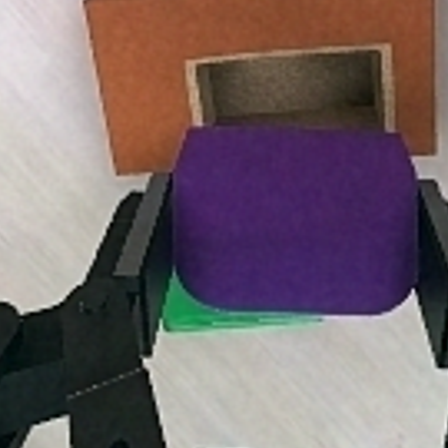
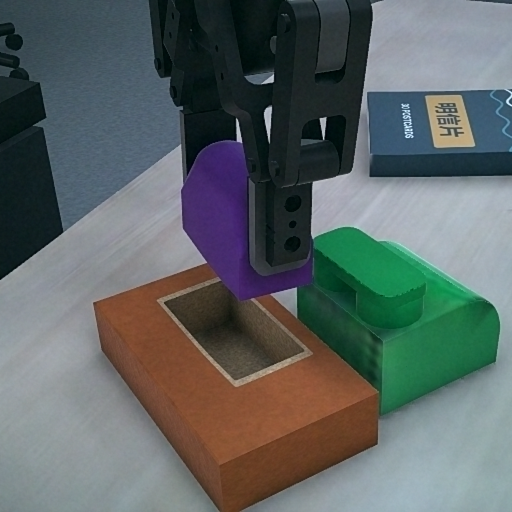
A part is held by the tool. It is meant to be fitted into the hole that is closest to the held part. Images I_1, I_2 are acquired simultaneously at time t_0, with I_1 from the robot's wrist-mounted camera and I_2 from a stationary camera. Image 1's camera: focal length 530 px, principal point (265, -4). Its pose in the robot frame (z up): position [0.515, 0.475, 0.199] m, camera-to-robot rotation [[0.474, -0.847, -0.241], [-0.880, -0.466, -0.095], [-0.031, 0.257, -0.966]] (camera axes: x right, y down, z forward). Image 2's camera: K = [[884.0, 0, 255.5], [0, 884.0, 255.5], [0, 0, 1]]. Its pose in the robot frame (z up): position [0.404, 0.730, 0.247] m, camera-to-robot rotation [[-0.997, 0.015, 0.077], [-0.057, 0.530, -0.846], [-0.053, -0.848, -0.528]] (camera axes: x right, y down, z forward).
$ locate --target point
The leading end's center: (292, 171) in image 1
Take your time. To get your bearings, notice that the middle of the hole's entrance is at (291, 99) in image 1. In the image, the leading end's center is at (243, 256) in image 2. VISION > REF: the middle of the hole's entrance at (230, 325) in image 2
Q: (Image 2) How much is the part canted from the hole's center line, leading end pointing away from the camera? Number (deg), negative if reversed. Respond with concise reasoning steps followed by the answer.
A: Leading end at (243, 256)
30 mm back along its center line: (243, 189)
If it were straight, that would be at (238, 190)
The difference has a component of 0.8 px farther from the camera
At about 1.2 px/mm, that's 0.8 / 1.2 = 0.7 mm
Its tail end leans asin(0.7 / 30) = 1° that way, so its leading end points closer to the camera
Final answer: -1
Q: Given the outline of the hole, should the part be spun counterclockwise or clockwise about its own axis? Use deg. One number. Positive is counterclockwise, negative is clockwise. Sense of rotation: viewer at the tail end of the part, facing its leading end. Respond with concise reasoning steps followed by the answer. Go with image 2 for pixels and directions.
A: Across its leading end, its midline runs from (207, 264) to (278, 248)
Matched to the hole, that would run from (208, 266) to (276, 247)
So it's rolled about 6° clockwise
Final answer: +6
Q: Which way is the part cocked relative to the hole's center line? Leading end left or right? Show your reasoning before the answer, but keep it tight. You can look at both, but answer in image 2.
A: Leading end at (243, 256)
30 mm back along its center line: (243, 189)
If it were straight, that would be at (238, 190)
The difference has a component of 5.0 px right
At about 2.59 px/mm, that's 5.0 / 2.59 = 1.9 mm
Its tail end leans asin(1.9 / 30) = 4° that way, so its leading end points left
Final answer: Left
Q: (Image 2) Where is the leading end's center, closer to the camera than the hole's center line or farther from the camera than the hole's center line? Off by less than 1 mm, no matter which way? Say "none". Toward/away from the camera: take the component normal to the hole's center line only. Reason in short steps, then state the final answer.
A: Image 2: leading end at (243, 256), hole at (230, 325)
Image 1: leading end at (292, 171), hole at (291, 99)
Let g be the gap along the axis, d the offset away from image 2's camera, and s the offset to the right in image 2
s ≈ 7.5 mm
In image 2 it looks 27.3 mm out along the axis: 0.81 g + 0.59 d - 0.01 s = 27.3
In image 1 it looks -0.2 mm across the axis (right is positive): 0.91 d - 0.41 s = -0.2
Solving: g = 31.5 mm, d = 3.2 mm
Final answer: Farther
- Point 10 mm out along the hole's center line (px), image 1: (291, 112)
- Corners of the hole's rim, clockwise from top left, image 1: (194, 62), (381, 48), (385, 135), (205, 147)
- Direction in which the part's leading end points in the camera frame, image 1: [0.03, -0.32, 0.95]
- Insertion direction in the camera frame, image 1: [0.03, -0.26, 0.97]
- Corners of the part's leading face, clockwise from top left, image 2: (180, 229), (247, 216), (312, 286), (237, 304)
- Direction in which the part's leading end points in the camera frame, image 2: [-0.01, 0.86, 0.51]
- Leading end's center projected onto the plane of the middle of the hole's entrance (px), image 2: (247, 319)
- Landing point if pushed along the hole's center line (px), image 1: (291, 120)
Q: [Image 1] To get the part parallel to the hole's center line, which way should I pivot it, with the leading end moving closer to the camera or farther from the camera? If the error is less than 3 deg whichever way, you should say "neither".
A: Farther
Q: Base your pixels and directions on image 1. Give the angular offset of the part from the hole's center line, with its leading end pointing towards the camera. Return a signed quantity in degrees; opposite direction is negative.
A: +4
